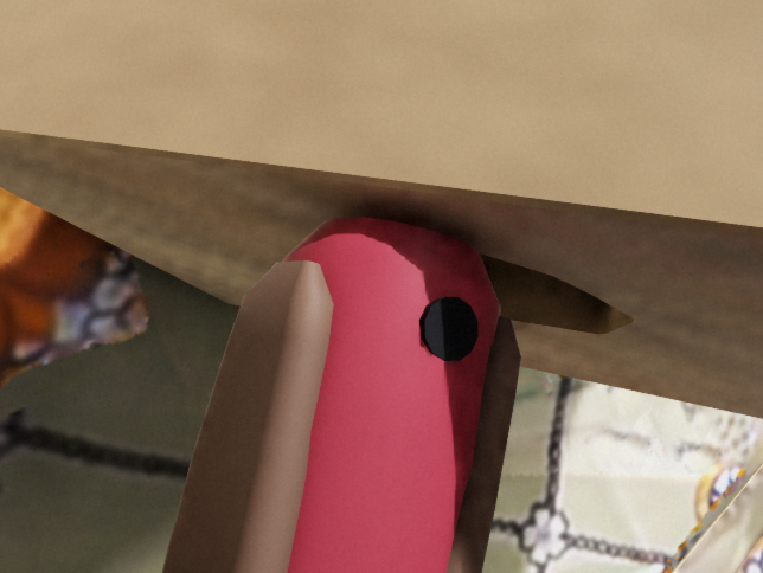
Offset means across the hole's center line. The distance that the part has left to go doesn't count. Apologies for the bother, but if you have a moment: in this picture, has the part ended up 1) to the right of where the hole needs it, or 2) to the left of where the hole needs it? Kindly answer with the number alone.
2

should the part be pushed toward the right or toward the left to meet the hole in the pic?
toward the right

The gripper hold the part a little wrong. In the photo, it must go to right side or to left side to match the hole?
Right side

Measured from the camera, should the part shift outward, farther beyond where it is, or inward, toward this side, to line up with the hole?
Outward

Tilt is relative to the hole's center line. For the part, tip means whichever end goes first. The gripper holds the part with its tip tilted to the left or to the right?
The tip is tilted to the left.

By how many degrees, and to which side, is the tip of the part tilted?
4° to the left
